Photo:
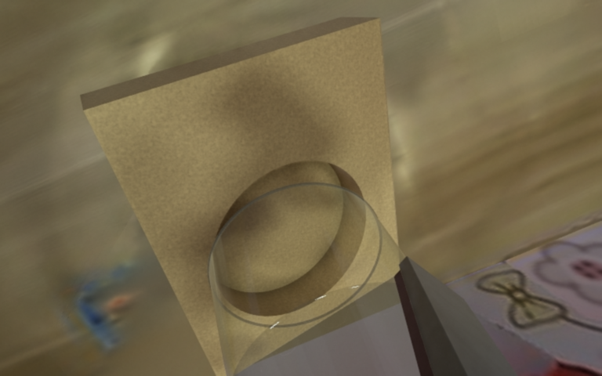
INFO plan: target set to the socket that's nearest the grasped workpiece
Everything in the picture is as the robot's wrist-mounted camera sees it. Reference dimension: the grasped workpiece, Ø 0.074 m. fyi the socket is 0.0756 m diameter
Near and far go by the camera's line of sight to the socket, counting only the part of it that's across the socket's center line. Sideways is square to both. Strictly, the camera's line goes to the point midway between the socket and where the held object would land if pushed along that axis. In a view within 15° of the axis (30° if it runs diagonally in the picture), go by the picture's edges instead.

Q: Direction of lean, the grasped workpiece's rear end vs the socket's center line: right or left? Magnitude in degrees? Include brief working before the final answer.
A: Leading end at (299, 261)
50 mm back along its center line: (343, 365)
If it were straight, that would be at (377, 344)
The difference has a component of 39.6 px left
At about 3.31 px/mm, that's 39.6 / 3.31 = 12.0 mm
Its rear end leans asin(12.0 / 50) = 14° that way, so its leading end points right
=> 14 degrees left
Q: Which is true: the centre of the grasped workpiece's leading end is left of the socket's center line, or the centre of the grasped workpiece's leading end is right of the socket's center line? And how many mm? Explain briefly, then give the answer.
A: Leading end at (299, 261), socket at (296, 242)
Gap along the axis ≈ 10.2 mm
Pushed straight in, it lands at (287, 249)
Its miss has a component of 10.8 px left
Scale that way ≈ 2.31 px/mm
Offset = 10.8 / 2.31 = 4.7 mm
=> 4.7 mm left
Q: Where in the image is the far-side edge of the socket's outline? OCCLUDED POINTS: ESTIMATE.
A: (335, 283)
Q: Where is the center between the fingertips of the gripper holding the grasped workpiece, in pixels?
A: (347, 374)
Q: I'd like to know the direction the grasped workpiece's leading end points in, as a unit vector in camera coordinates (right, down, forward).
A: [-0.27, -0.47, 0.84]
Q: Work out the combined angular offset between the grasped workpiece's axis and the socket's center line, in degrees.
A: 14
